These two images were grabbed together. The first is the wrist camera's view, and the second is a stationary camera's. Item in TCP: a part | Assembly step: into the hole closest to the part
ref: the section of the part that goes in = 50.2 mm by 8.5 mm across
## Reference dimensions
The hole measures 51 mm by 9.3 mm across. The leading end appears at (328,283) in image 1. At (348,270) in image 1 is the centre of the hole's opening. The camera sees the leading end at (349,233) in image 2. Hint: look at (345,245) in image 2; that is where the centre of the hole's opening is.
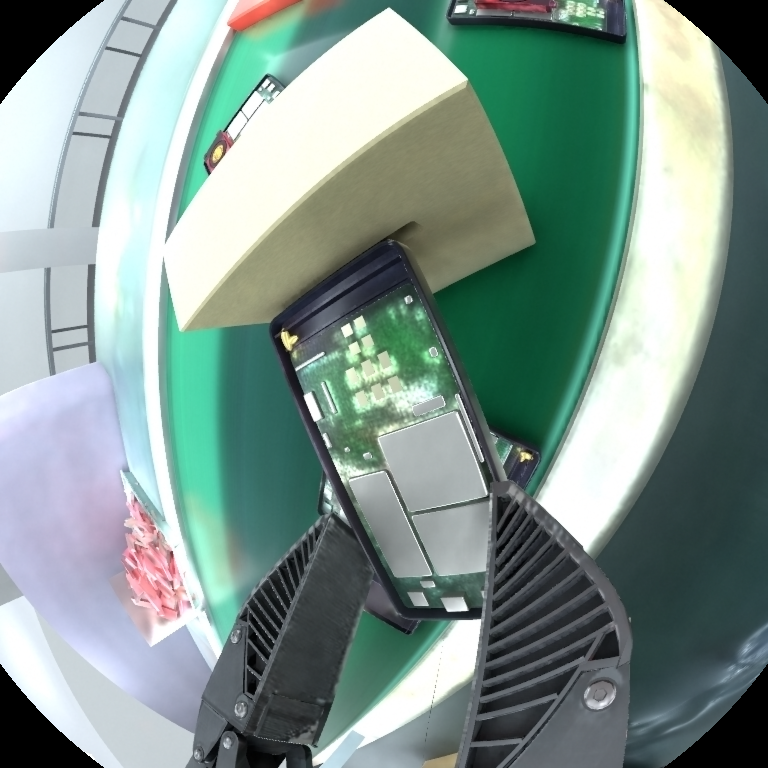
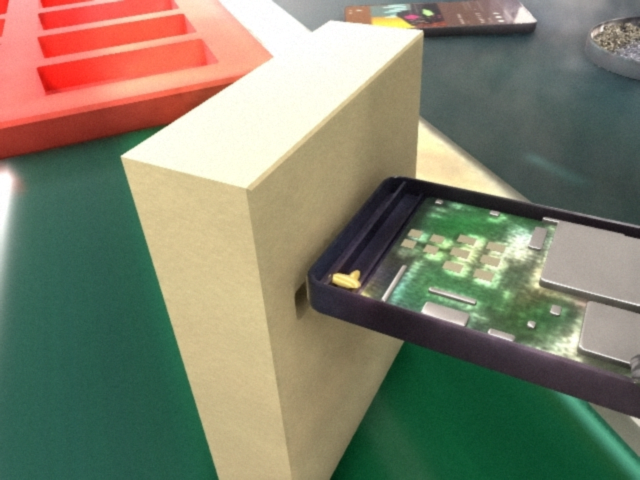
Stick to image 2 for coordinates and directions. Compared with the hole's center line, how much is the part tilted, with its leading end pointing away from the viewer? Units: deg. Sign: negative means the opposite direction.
-0.6
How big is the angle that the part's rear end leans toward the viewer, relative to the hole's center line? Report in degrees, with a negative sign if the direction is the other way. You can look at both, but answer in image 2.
-0.6
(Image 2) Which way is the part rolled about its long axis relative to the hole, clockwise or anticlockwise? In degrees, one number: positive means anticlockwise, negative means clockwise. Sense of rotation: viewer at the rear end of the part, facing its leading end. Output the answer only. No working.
-2.4
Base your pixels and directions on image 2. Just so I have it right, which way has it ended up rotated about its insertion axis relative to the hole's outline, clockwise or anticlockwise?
Clockwise
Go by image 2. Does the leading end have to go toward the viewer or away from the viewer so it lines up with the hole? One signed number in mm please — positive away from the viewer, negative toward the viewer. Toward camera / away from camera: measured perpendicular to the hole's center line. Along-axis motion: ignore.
+7.3
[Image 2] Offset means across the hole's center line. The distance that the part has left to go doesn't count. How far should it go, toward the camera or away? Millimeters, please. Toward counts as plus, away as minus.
-7.3 mm
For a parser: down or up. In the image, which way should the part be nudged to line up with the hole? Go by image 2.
down
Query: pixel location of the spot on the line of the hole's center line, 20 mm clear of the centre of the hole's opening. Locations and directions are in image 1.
(374,331)
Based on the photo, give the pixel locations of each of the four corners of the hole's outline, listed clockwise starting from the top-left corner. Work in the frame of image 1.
(283,310), (412,220), (426,228), (303,309)
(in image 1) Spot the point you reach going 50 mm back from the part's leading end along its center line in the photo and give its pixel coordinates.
(399,450)
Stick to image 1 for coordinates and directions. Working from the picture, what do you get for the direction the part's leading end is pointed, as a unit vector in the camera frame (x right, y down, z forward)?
[-0.39, -0.92, 0.01]
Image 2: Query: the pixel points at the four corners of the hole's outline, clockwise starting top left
(384,181), (384,208), (297,323), (294,294)
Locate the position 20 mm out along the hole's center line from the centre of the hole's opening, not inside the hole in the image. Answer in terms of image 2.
(419,266)
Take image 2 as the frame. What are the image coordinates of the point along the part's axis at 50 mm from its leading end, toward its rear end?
(568,290)
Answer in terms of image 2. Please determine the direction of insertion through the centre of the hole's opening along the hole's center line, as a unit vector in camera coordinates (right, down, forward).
[-0.88, -0.25, 0.40]
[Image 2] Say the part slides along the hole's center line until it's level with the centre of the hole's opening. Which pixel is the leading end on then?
(338,230)
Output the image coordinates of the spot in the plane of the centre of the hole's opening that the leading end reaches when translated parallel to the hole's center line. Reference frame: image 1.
(324,274)
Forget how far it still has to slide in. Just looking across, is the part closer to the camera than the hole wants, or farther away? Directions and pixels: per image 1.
closer
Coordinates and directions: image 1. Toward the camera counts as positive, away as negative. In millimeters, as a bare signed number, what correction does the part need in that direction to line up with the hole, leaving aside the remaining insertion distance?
-4.2
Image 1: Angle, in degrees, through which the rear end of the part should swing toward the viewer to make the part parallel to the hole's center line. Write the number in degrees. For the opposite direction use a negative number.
-0.4
